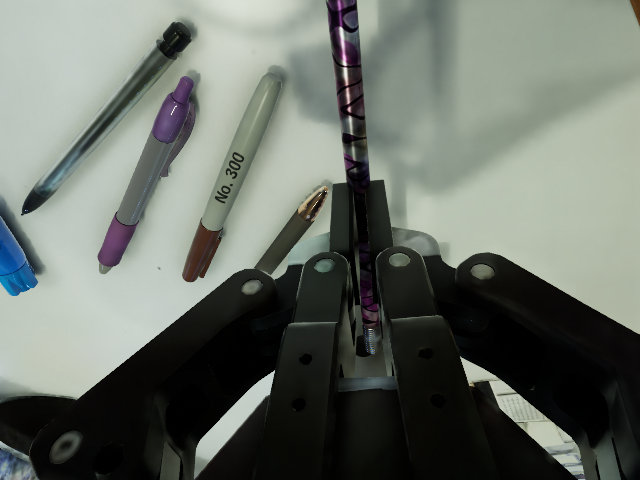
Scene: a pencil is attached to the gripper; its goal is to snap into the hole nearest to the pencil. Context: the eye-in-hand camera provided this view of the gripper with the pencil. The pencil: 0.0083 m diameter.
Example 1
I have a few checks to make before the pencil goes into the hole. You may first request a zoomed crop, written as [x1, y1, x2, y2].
[310, 290, 410, 390]
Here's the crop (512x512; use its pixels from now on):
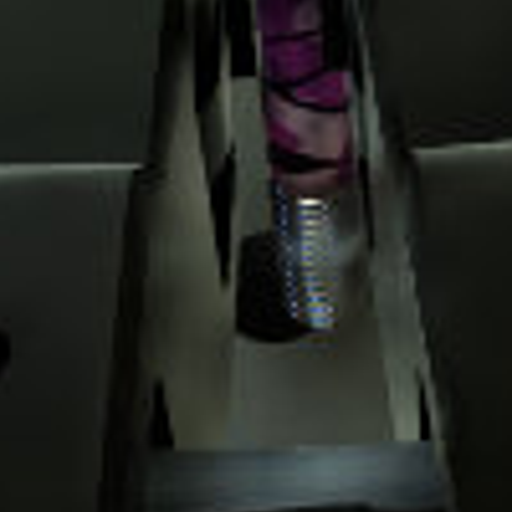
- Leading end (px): [327, 298]
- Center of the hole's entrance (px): [273, 285]
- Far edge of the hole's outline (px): [267, 230]
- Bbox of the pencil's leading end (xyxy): [281, 260, 373, 336]
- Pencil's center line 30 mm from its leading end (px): [306, 72]
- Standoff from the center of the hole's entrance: 0.4 mm
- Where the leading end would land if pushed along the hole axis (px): [327, 300]

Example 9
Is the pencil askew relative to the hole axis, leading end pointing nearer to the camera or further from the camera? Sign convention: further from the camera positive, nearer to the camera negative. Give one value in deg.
-4.9

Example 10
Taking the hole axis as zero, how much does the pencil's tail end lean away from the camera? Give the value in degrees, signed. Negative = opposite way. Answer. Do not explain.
4.9
